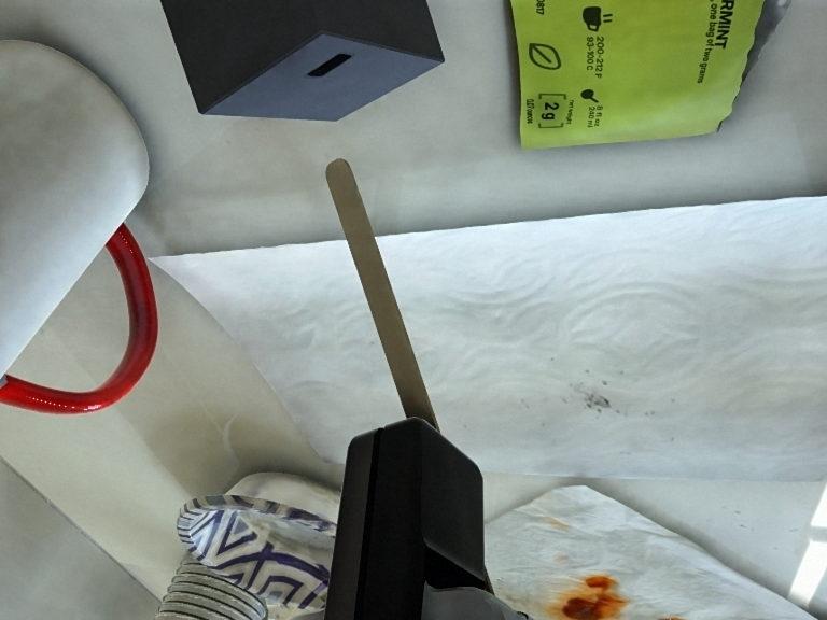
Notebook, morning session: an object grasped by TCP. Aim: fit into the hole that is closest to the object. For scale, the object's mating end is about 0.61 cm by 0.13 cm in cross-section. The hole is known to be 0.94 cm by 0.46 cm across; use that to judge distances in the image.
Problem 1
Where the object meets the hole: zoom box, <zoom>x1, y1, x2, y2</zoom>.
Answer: <zoom>90, 0, 450, 360</zoom>
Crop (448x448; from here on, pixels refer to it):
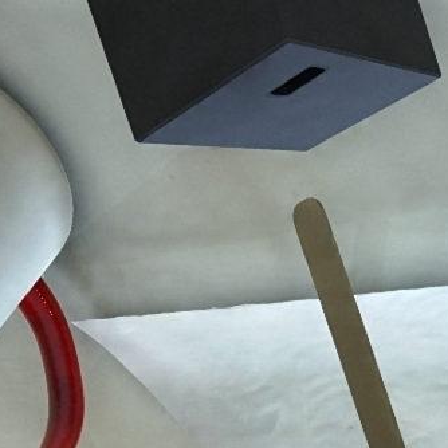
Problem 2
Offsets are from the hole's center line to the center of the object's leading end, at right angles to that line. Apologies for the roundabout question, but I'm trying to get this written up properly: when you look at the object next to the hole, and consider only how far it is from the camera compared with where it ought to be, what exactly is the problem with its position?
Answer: It's too close to the camera
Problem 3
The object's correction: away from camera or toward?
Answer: Away from the camera.
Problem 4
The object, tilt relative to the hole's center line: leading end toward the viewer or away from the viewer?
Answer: Away
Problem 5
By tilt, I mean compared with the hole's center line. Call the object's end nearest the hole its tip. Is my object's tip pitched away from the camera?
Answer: Yes.
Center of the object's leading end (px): [303, 201]
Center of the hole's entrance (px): [298, 81]
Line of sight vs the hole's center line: 71°
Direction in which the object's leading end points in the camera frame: [-0.32, -0.94, 0.12]
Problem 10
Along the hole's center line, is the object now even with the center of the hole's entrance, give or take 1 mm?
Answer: No
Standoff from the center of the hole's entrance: 18.1 mm
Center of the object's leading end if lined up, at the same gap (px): [334, 194]
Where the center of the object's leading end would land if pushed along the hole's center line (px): [266, 87]
